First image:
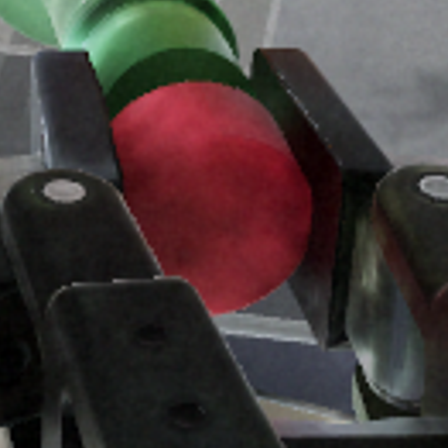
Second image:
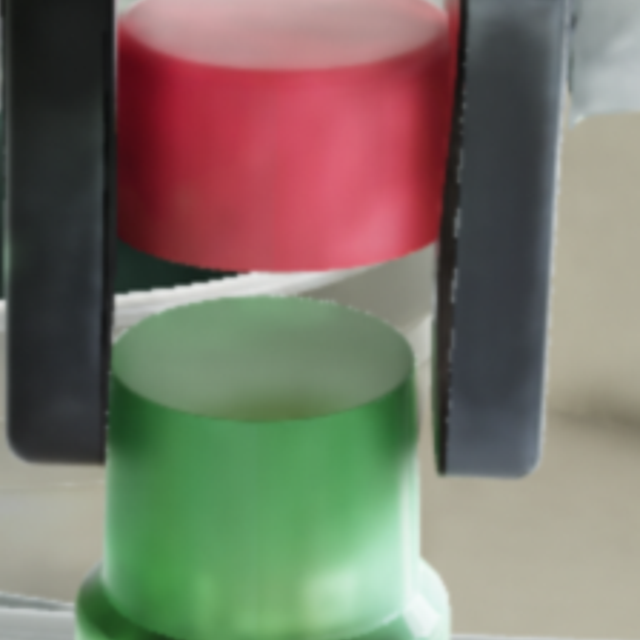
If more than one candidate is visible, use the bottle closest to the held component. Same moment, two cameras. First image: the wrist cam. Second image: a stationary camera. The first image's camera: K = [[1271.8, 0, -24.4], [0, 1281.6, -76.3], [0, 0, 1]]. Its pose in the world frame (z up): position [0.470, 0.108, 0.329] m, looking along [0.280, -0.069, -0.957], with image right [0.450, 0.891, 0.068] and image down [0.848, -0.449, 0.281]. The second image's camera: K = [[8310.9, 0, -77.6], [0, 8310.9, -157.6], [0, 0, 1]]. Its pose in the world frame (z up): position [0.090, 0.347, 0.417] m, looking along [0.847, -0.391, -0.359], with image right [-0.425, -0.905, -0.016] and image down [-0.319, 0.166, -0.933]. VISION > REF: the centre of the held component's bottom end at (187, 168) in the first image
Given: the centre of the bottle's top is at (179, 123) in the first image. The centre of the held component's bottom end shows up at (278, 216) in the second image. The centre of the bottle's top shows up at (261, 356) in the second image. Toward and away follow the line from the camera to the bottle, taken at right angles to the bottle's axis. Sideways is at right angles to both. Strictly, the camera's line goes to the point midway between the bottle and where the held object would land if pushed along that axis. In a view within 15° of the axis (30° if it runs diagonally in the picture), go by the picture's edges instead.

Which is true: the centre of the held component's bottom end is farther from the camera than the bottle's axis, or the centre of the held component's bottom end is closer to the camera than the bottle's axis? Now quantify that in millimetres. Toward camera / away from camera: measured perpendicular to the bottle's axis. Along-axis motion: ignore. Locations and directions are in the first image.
Farther, 1 mm
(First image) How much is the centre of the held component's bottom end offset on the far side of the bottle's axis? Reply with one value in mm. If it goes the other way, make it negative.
1
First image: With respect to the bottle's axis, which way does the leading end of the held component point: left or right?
Right
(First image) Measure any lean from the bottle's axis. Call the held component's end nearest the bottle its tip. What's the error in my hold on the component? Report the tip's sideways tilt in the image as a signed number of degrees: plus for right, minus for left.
2°
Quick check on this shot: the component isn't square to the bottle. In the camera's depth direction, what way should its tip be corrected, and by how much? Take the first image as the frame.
Away from the camera, 4°
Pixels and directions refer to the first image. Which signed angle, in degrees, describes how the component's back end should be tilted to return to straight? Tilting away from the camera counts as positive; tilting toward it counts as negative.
-4°
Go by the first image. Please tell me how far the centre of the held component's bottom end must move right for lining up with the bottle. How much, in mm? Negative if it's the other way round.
2
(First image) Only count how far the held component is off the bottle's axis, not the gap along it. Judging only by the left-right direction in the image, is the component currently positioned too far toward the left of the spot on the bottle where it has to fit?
Yes
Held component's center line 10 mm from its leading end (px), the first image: (205, 214)
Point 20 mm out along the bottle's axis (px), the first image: (218, 199)
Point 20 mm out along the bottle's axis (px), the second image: (260, 86)
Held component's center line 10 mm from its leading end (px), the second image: (279, 76)
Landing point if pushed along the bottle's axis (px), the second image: (278, 349)
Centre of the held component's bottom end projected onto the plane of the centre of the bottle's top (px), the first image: (170, 132)
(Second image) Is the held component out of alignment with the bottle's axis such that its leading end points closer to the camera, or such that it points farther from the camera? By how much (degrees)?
Closer, 4°
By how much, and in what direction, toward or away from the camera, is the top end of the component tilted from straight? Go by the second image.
4° away from the camera
